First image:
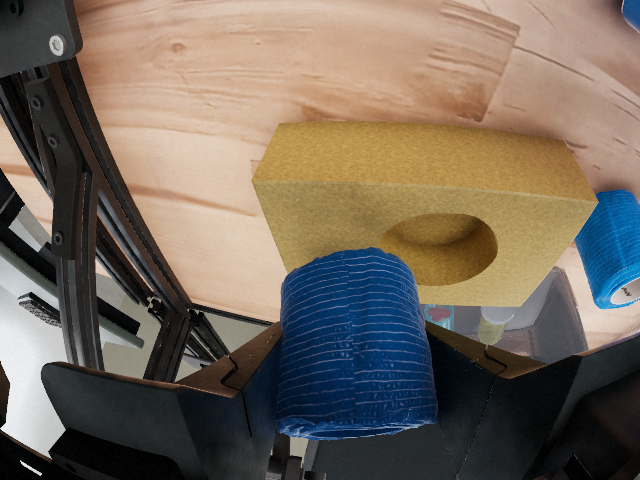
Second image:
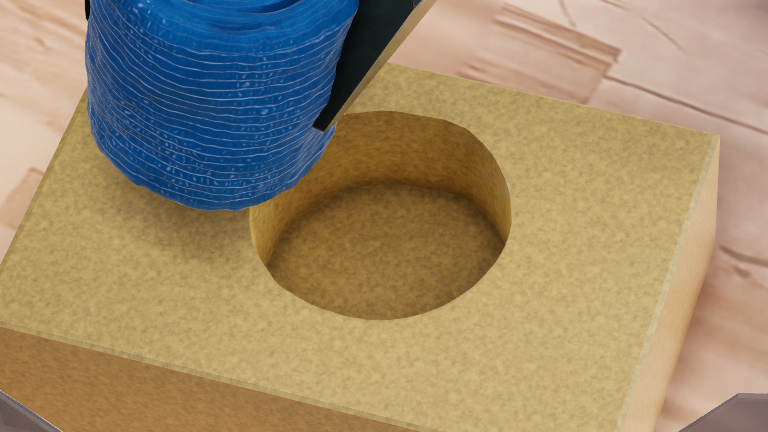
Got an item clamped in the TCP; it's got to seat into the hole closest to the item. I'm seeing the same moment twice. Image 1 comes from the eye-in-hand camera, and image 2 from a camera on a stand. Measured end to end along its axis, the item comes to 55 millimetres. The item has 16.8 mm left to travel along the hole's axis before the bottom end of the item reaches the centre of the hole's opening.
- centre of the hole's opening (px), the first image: (436, 254)
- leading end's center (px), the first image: (347, 283)
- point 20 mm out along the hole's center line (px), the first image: (438, 298)
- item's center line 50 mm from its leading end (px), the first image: (356, 420)
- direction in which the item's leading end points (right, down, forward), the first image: [-0.01, -0.76, 0.65]
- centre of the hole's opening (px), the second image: (380, 210)
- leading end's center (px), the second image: (210, 113)
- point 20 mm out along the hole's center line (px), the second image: (374, 149)
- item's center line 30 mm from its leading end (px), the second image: (223, 18)
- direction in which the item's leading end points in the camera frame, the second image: [-0.13, 0.57, 0.81]
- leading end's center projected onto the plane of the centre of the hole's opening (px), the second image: (219, 165)
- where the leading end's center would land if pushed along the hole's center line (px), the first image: (352, 247)
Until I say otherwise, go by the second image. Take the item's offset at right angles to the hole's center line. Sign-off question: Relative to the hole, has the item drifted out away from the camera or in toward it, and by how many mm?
Out away from the camera, 16.4 mm
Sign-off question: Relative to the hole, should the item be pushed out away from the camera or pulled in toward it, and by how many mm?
In toward the camera, 16.4 mm
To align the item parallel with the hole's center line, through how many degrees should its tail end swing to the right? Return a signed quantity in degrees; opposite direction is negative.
-10
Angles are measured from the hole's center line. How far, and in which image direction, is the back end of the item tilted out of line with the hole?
10° to the right
